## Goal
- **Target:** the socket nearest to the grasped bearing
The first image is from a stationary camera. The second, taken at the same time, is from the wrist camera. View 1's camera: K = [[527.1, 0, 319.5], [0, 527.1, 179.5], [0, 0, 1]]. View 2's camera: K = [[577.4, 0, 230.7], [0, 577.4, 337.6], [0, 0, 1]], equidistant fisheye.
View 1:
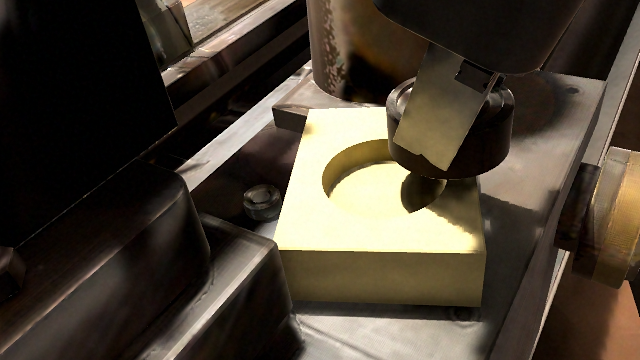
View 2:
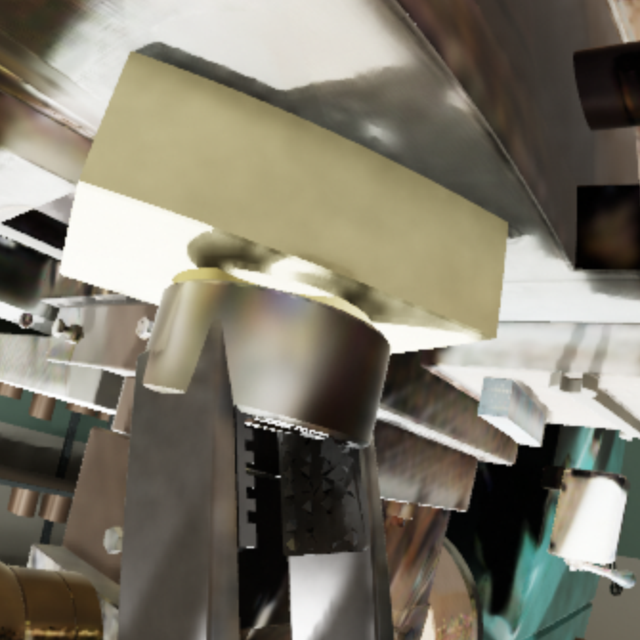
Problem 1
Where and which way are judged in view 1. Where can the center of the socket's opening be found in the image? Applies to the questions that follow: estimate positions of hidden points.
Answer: (383, 174)
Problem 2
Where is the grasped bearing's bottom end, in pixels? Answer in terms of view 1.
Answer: (447, 144)
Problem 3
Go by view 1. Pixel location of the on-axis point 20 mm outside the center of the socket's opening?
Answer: (381, 137)
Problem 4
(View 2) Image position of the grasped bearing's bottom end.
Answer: (276, 320)
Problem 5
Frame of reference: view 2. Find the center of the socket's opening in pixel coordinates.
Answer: (270, 307)
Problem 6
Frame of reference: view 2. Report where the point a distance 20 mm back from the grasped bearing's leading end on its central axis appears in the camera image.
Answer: (253, 411)
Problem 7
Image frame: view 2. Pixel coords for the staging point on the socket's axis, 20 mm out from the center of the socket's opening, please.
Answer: (253, 379)
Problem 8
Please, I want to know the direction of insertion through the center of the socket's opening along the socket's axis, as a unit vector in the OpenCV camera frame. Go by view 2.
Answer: [0.24, -0.95, 0.19]
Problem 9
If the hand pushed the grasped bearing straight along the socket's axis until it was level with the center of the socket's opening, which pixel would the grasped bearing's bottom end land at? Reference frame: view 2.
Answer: (287, 277)
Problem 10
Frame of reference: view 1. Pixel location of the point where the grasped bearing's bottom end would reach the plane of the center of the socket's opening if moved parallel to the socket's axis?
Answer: (446, 162)
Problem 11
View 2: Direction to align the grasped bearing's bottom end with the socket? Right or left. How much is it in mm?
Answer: left, 2.2 mm
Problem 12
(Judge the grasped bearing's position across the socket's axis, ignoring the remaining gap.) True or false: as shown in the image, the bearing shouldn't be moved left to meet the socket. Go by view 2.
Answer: False
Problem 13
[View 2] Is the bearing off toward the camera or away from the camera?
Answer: toward the camera
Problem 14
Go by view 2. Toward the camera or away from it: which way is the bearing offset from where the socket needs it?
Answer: Toward
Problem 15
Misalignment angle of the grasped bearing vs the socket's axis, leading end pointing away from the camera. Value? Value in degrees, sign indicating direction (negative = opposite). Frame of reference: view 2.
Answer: -1
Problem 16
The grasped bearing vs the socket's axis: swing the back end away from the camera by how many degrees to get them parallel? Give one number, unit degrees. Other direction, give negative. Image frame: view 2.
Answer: -1
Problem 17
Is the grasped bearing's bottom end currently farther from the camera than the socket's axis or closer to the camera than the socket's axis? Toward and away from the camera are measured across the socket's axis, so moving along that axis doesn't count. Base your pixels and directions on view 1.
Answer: farther
